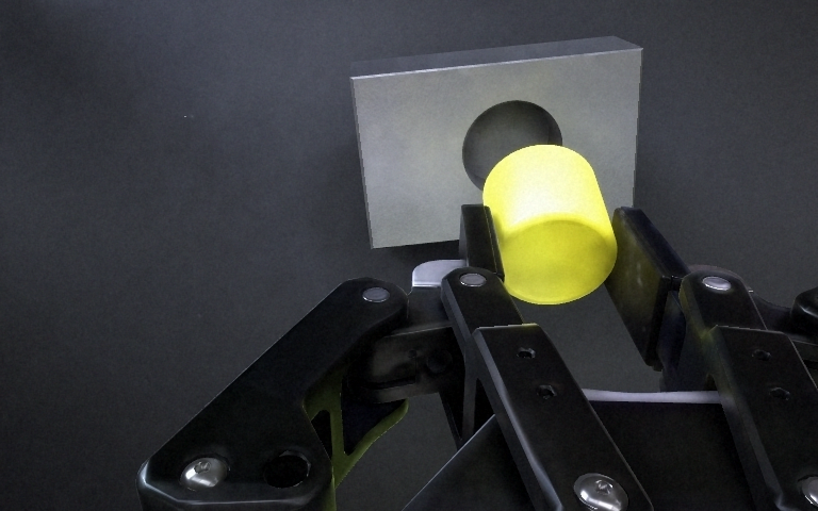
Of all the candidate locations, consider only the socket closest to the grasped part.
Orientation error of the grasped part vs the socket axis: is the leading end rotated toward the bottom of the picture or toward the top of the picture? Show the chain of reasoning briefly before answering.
Leading end at (539, 193)
20 mm back along its center line: (549, 238)
If it were straight, that would be at (558, 221)
The difference has a component of 18.7 px toward the bottom of the picture
At about 3.7 px/mm, that's 18.7 / 3.7 = 5.1 mm
Its tail end leans asin(5.1 / 20) = 15° that way, so its leading end points toward the top of the picture
=> up

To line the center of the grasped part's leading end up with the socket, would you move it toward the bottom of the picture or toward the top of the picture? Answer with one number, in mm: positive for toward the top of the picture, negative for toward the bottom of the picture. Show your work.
Leading end at (539, 193), socket at (512, 151)
Gap along the axis ≈ 34.3 mm
Pushed straight in, it lands at (514, 156)
Its miss has a component of 4.9 px toward the bottom of the picture
Scale that way ≈ 3.03 px/mm
Offset = 4.9 / 3.03 = 1.6 mm
=> +1.6

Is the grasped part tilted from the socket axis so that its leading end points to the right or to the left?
right

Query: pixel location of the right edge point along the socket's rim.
(562, 150)

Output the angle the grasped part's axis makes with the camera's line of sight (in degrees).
36°
